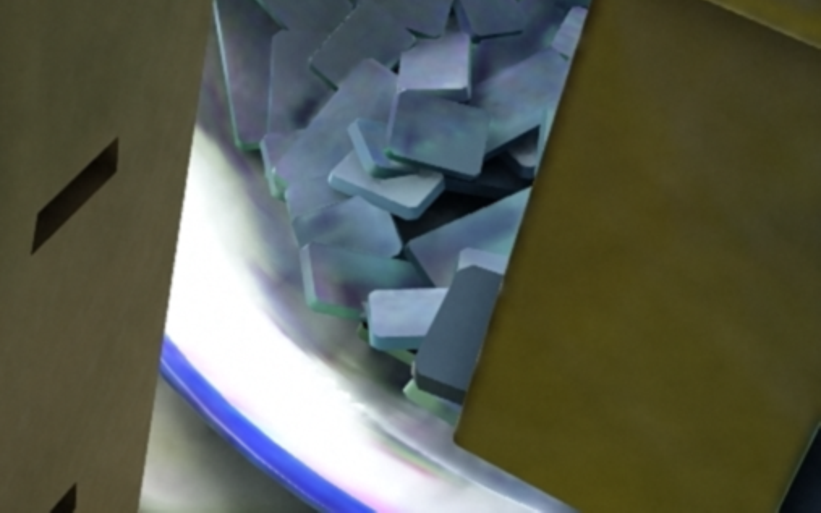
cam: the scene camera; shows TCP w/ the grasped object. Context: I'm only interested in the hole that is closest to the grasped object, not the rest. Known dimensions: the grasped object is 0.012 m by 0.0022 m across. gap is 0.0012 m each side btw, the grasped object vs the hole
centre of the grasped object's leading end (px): [433, 319]

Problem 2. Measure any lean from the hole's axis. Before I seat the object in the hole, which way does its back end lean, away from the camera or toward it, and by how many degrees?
Toward the camera, by 4.7 degrees.

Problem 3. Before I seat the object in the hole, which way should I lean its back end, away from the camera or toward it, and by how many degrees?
Away from the camera, by 4.7 degrees.

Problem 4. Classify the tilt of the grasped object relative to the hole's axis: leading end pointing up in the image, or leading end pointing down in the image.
down

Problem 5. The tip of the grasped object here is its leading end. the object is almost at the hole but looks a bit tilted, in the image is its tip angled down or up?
its tip is angled down.
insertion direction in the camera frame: [-0.83, -0.37, 0.42]
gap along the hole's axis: 33 mm
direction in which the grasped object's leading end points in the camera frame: [-0.83, -0.27, 0.49]
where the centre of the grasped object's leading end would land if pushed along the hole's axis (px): [106, 163]
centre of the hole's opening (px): [77, 193]
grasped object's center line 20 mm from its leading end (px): [663, 403]

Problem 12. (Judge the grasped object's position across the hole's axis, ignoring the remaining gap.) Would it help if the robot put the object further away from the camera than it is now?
No

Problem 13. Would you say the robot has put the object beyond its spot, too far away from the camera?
Yes

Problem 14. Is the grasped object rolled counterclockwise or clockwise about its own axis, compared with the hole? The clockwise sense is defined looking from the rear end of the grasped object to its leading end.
counterclockwise
